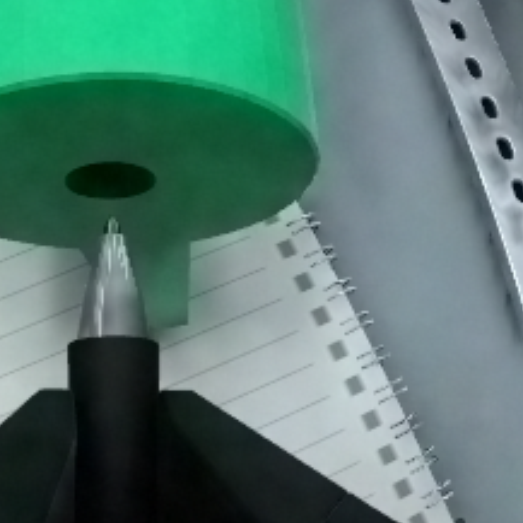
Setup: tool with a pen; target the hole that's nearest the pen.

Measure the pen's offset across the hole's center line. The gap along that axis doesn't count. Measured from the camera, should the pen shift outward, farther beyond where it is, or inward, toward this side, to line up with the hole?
Outward
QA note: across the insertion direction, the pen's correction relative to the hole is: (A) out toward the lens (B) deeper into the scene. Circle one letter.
B
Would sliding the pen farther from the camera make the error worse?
No
